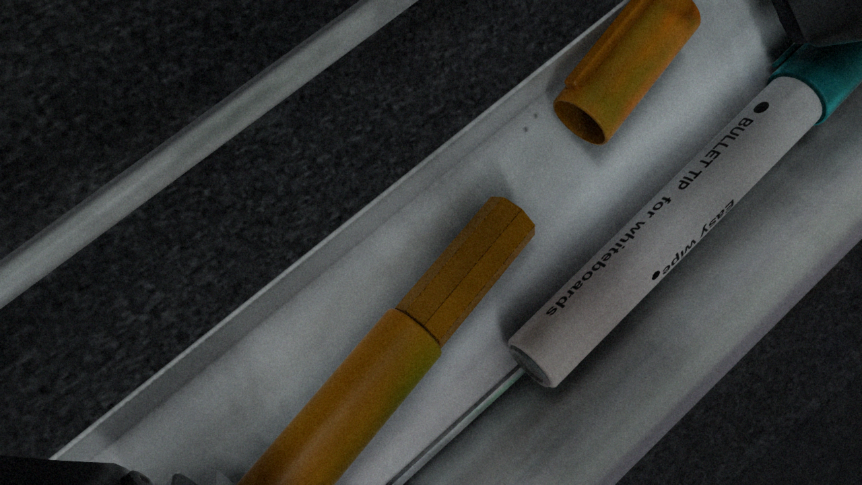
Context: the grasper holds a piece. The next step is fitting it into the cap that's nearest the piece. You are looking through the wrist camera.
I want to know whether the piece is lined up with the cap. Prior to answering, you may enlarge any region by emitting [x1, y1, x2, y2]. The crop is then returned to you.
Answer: [400, 80, 710, 390]
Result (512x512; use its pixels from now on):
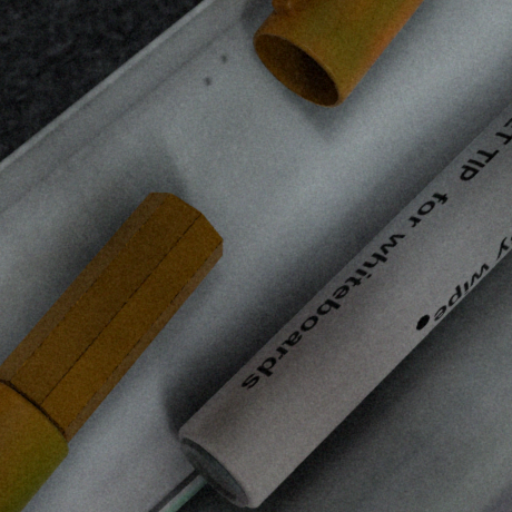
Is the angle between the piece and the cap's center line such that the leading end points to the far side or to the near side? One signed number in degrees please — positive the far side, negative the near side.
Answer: 9
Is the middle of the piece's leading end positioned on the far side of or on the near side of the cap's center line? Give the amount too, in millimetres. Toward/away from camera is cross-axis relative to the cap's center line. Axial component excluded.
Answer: Far side, 3 mm
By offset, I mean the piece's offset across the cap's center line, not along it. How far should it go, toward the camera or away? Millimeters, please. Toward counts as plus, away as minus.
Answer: +3 mm
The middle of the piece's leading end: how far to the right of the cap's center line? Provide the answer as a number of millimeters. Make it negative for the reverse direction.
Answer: 2
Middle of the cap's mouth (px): (296, 70)
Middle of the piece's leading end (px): (186, 224)
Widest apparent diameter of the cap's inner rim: 102 px
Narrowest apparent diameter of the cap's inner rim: 38 px
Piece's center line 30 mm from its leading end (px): (54, 379)
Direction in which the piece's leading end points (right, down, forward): [0.63, -0.72, 0.29]
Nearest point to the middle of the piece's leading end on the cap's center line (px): (178, 211)
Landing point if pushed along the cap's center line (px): (302, 85)
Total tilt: 9°
